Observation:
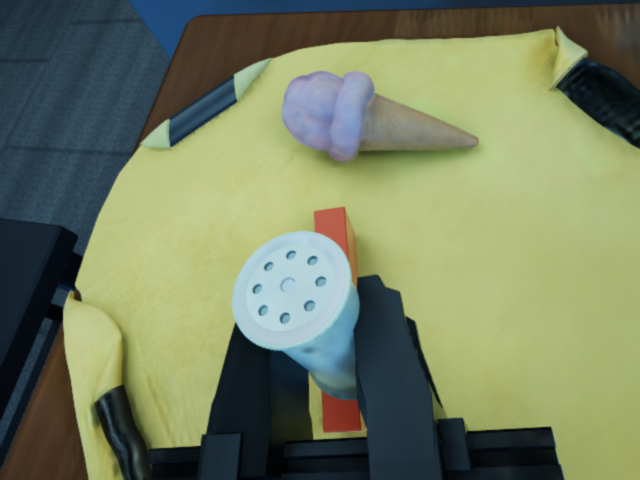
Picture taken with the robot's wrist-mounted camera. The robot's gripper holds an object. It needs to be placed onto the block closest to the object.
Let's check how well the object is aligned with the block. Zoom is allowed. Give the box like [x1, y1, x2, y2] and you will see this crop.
[150, 90, 540, 480]
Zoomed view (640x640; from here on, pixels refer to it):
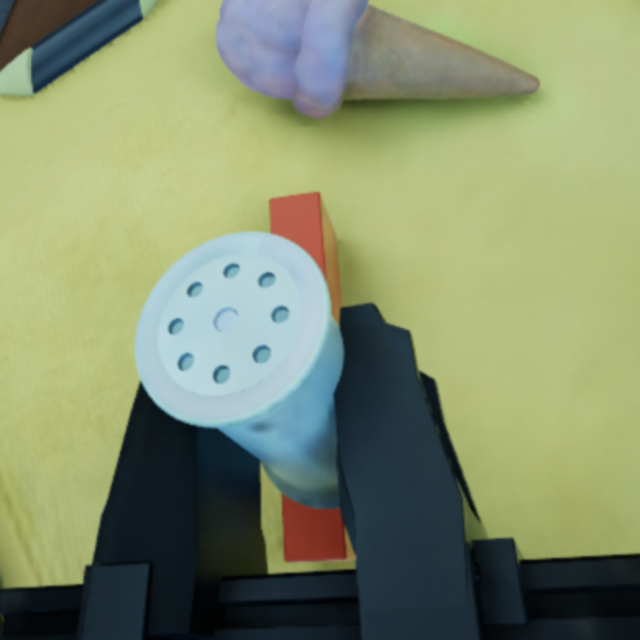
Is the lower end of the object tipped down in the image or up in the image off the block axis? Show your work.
Lower end at (331, 429)
30 mm back along its center line: (276, 372)
If it were straight, that would be at (299, 398)
The difference has a component of 28.3 px up in the image
At about 6.32 px/mm, that's 28.3 / 6.32 = 4.5 mm
Its top leans asin(4.5 / 30) = 9° that way, so its lower end points down in the image
=> down
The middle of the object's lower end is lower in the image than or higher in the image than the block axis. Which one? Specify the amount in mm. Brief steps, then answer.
Lower end at (331, 429), block at (303, 358)
Gap along the axis ≈ 23.6 mm
Pushed straight on, it lands at (349, 446)
Its miss has a component of 89.6 px down in the image
Scale that way ≈ 4.41 px/mm
Offset = 89.6 / 4.41 = 20.3 mm
=> lower, 20.3 mm
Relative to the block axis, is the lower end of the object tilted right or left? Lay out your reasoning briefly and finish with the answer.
Lower end at (331, 429)
30 mm back along its center line: (276, 372)
If it were straight, that would be at (299, 398)
The difference has a component of 24.1 px left
At about 6.21 px/mm, that's 24.1 / 6.21 = 3.9 mm
Its top leans asin(3.9 / 30) = 7° that way, so its lower end points right
=> right
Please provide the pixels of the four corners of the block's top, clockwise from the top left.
(268, 197), (319, 189), (347, 560), (283, 563)
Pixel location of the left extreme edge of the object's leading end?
(259, 435)
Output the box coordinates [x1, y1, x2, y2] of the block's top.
[268, 189, 347, 563]
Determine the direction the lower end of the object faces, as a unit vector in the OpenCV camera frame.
[0.35, 0.50, 0.79]
